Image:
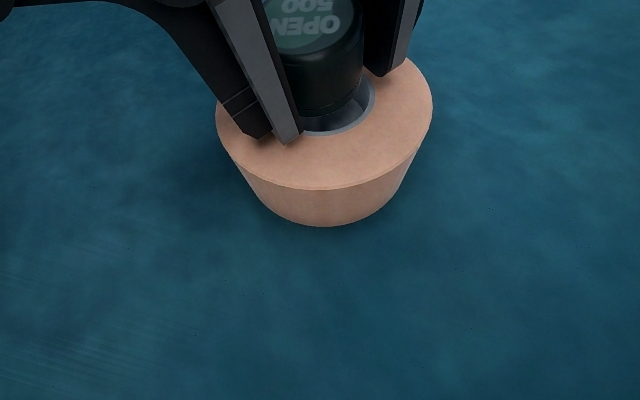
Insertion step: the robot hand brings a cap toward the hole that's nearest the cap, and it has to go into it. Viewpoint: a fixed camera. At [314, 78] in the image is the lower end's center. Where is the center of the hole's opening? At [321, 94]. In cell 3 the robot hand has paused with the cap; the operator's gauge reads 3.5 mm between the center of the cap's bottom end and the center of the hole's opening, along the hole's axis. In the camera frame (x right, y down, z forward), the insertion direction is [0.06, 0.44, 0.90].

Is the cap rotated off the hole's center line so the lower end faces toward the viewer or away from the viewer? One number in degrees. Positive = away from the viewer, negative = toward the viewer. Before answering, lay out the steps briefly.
Lower end at [314, 78]
10 mm back along its center line: [309, 50]
If it were straight, that would be at [311, 46]
The difference has a component of 2.9 px toward the viewer
At about 2.19 px/mm, that's 2.9 / 2.19 = 1.3 mm
Its back end leans asin(1.3 / 10) = 7° that way, so its lower end points away from the viewer
Answer: 7
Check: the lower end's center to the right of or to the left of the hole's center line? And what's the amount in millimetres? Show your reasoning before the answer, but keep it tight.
Lower end at [314, 78], hole at [321, 94]
Gap along the axis ≈ 3.5 mm
Pushed straight in, it lands at [314, 88]
Its miss has a component of 5.6 px to the left
Scale that way ≈ 3.04 px/mm
Offset = 5.6 / 3.04 = 1.8 mm
Answer: Left, 1.8 mm
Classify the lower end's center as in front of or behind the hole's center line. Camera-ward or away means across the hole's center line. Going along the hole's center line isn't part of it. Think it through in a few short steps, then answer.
Lower end at [314, 78], hole at [321, 94]
Gap along the axis ≈ 3.5 mm
Pushed straight in, it lands at [314, 88]
Its miss has a component of 6.9 px away from the viewer
Scale that way ≈ 2.11 px/mm
Offset = 6.9 / 2.11 = 3.3 mm
Answer: Behind
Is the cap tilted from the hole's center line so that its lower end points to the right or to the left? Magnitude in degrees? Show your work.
Lower end at [314, 78]
10 mm back along its center line: [309, 50]
If it were straight, that would be at [311, 46]
The difference has a component of 2.2 px to the left
At about 3.58 px/mm, that's 2.2 / 3.58 = 0.6 mm
Its back end leans asin(0.6 / 10) = 3° that way, so its lower end points to the right
Answer: Right, 3 deg
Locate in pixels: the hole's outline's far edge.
[318, 63]
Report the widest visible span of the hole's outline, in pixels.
97 px
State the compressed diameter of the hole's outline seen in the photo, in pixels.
68 px
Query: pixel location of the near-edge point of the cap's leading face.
[317, 117]
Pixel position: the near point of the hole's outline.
[324, 131]
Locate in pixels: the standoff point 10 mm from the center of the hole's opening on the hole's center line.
[319, 65]
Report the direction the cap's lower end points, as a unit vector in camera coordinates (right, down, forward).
[0.11, 0.31, 0.95]
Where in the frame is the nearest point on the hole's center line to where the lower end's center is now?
[320, 85]
